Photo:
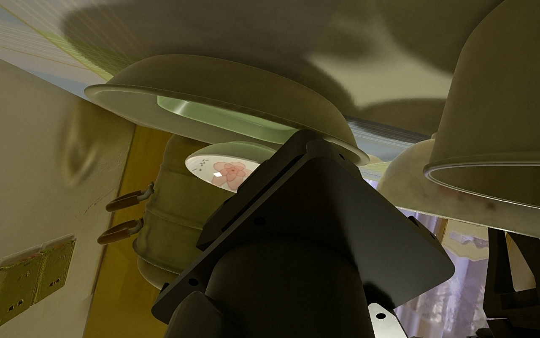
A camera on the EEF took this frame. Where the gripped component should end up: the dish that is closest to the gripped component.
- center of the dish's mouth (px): [235, 138]
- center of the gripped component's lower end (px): [255, 156]
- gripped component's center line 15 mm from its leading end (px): [250, 173]
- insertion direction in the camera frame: [0.22, -0.98, 0.04]
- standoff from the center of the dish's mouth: 10.5 mm
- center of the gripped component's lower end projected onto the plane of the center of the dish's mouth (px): [258, 143]

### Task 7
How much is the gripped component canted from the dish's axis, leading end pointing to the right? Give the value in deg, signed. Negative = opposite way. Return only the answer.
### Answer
2

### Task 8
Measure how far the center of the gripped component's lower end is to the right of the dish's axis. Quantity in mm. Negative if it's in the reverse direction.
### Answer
19.0

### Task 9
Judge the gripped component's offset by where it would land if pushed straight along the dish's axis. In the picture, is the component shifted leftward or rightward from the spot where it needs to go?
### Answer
It's shifted rightward.

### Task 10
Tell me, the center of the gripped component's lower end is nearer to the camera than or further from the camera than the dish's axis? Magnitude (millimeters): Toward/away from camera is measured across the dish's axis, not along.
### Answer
Unclear from this view: probably between 9.0 mm nearer and 18.0 mm further. I'd look again from closer, or from another side.

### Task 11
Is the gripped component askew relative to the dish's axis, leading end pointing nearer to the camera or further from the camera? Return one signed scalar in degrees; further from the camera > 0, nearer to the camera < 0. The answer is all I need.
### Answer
16

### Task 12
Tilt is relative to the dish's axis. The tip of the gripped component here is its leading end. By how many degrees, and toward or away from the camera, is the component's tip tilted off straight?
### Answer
16 degrees, away from the camera.
